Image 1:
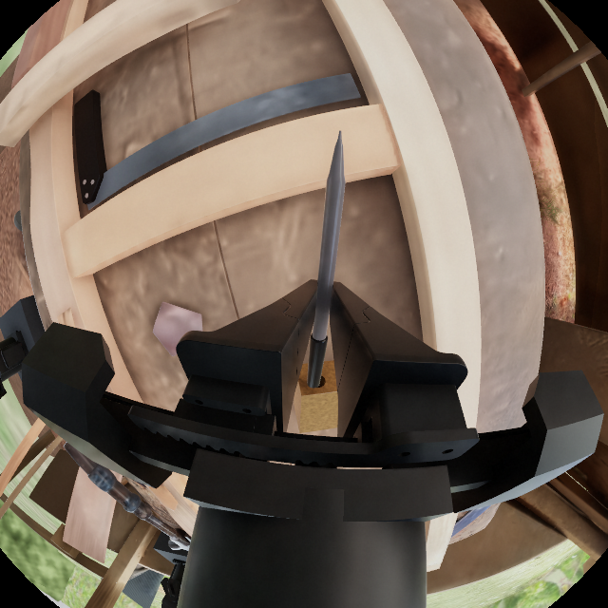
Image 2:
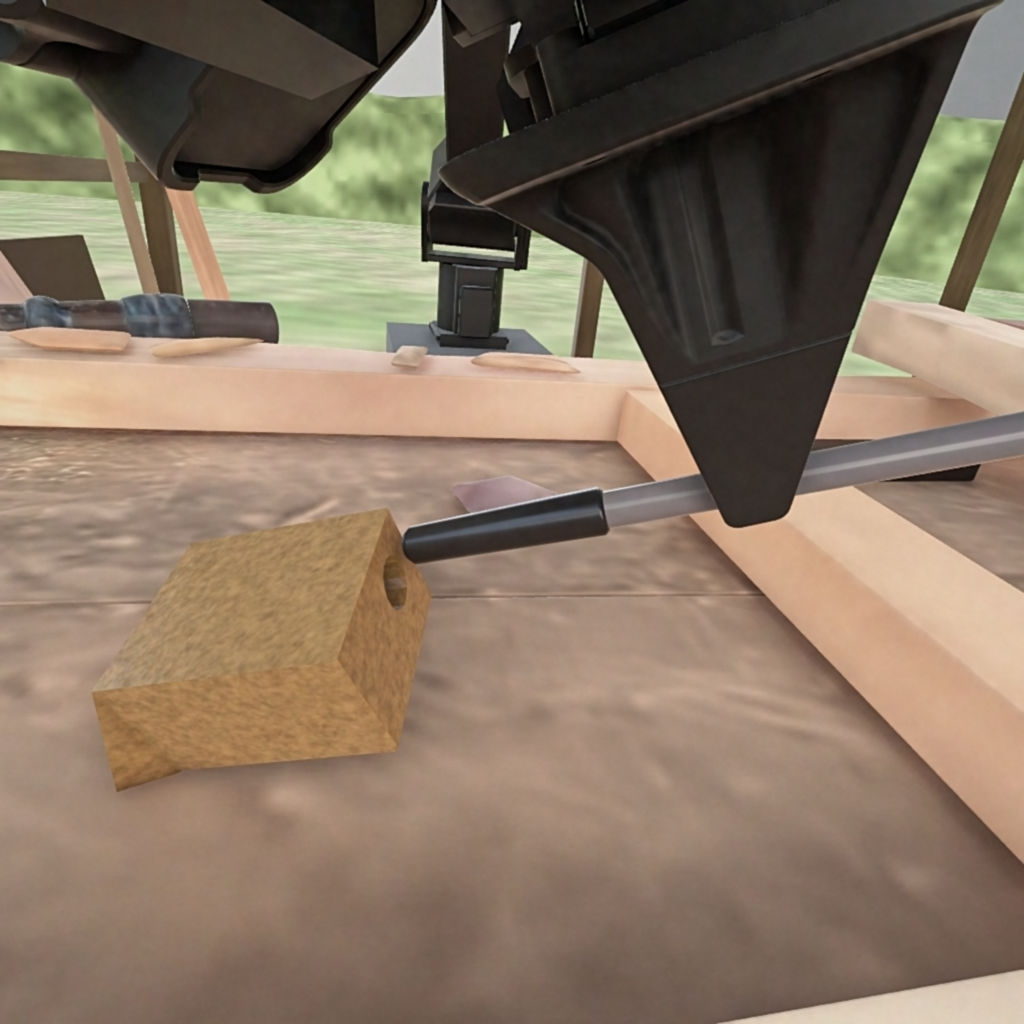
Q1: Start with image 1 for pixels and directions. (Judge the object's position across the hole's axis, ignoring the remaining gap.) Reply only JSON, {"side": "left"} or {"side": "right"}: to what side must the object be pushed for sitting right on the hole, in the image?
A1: {"side": "right"}
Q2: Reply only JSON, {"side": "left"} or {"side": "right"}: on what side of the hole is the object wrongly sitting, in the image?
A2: {"side": "left"}
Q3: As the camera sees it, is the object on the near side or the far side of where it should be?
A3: the near side
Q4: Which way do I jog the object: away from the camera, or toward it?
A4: away
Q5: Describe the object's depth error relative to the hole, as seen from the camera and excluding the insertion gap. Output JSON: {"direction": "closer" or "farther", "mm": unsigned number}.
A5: {"direction": "closer", "mm": 7.0}
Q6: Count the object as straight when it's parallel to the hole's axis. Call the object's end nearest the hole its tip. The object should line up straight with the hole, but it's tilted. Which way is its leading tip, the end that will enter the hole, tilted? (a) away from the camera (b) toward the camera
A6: a
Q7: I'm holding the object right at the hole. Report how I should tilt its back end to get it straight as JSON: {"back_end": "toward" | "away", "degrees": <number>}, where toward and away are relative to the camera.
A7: {"back_end": "away", "degrees": 2}
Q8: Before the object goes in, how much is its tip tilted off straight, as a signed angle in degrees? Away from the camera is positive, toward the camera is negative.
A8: +2°
